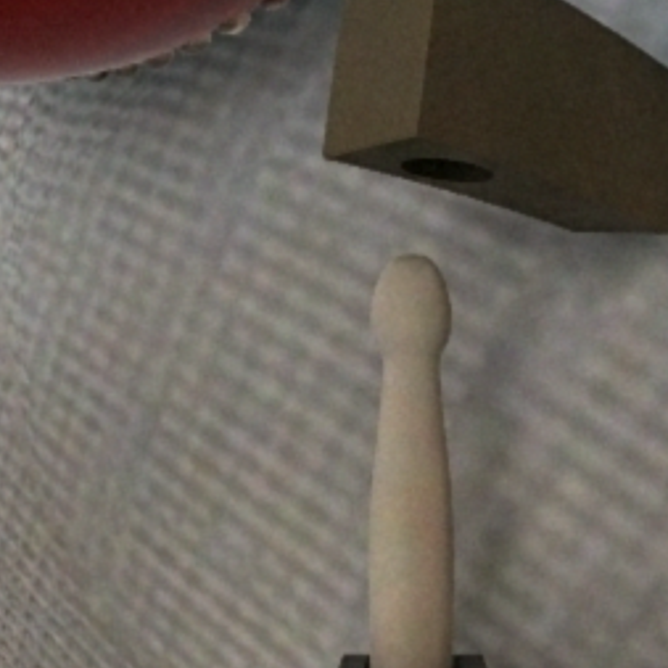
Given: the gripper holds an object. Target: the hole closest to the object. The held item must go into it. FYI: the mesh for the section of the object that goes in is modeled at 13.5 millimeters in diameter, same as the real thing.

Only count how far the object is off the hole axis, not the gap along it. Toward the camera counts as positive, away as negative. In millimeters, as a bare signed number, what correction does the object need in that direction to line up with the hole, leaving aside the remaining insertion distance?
8.2
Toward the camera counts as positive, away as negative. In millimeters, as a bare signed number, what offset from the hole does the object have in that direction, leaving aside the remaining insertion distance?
-8.2
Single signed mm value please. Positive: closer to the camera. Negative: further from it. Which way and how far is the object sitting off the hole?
-8.2
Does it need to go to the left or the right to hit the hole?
right
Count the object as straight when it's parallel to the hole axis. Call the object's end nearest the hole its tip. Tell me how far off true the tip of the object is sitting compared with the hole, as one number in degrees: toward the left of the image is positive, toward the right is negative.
7°
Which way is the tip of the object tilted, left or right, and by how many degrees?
Left, 7 degrees
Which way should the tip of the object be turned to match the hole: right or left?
Right
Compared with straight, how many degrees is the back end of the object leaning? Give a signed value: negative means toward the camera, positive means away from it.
+3°
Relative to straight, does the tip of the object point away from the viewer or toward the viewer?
toward
